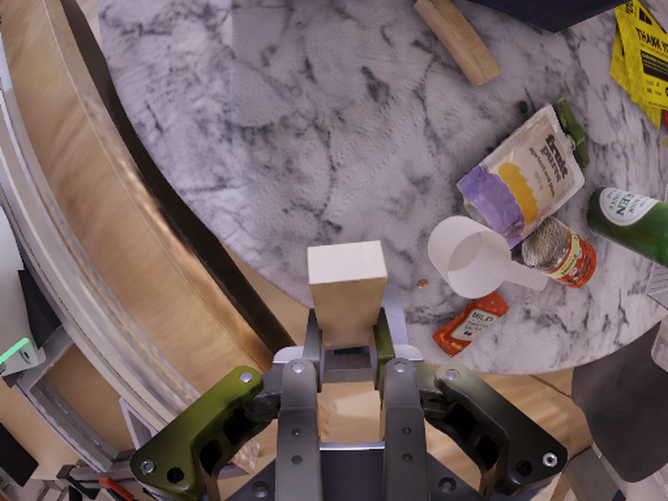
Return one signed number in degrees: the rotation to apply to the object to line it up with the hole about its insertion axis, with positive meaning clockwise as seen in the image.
4
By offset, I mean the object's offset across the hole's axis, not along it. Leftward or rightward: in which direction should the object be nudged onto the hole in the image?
Rightward
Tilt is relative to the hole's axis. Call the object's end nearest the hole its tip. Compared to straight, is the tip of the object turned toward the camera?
No
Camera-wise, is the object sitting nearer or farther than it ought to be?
farther
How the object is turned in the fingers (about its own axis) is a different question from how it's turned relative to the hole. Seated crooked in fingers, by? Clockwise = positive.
-5°
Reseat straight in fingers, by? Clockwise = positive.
+5°
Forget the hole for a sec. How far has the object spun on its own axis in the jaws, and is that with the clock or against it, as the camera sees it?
5 degrees against the clock
